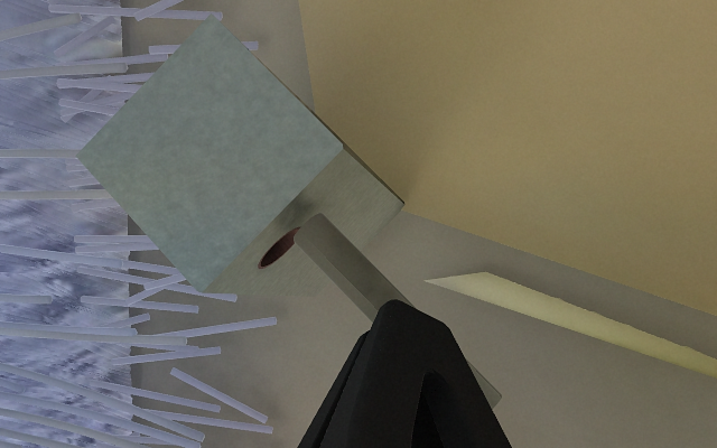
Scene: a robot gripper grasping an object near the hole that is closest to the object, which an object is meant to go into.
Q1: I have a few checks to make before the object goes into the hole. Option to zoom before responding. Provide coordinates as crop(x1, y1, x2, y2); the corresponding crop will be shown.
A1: crop(190, 110, 430, 350)
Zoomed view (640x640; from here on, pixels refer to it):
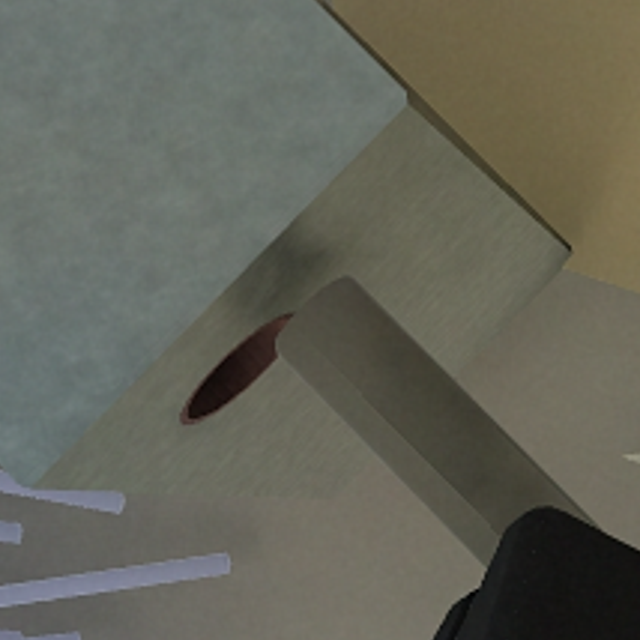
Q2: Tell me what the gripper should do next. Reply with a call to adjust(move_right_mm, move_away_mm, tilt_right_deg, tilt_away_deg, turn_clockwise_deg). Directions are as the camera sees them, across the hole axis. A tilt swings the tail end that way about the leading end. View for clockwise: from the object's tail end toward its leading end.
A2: adjust(-6.9, 5.6, -1, -2, 0)
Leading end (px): [311, 311]
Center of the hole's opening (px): [240, 369]
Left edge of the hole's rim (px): [188, 418]
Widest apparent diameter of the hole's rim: 142 px
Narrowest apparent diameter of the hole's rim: 35 px
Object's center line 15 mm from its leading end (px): [452, 454]
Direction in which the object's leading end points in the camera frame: [-0.70, -0.70, 0.18]
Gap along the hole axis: 0.0020 m
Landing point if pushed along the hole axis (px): [293, 293]
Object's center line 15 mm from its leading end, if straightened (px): [450, 455]
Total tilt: 2°
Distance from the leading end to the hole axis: 0.0089 m
